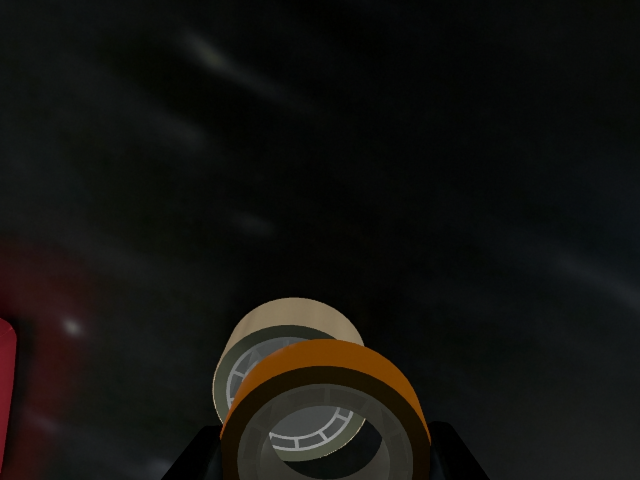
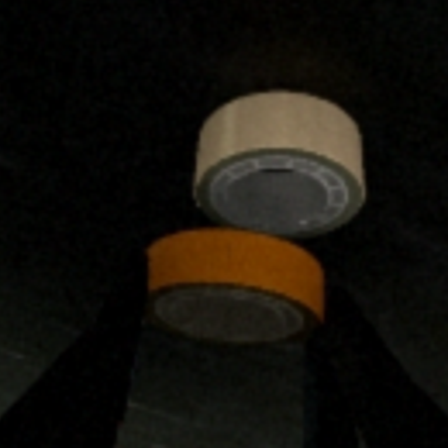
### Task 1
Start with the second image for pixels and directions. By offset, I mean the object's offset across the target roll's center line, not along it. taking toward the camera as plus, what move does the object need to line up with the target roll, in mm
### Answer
+2.7 mm
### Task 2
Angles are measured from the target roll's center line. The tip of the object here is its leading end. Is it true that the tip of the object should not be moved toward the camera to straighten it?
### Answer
Yes
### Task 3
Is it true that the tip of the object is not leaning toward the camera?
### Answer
No
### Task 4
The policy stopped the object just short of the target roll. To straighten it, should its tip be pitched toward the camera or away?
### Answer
Its tip should be pitched away from the camera.
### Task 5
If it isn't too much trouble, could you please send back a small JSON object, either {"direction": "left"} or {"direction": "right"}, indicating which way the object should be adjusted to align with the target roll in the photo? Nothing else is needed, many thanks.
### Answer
{"direction": "right"}
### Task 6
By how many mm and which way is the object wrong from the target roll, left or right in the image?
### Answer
10.5 mm left
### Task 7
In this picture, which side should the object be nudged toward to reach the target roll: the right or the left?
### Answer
It should be nudged toward the right.
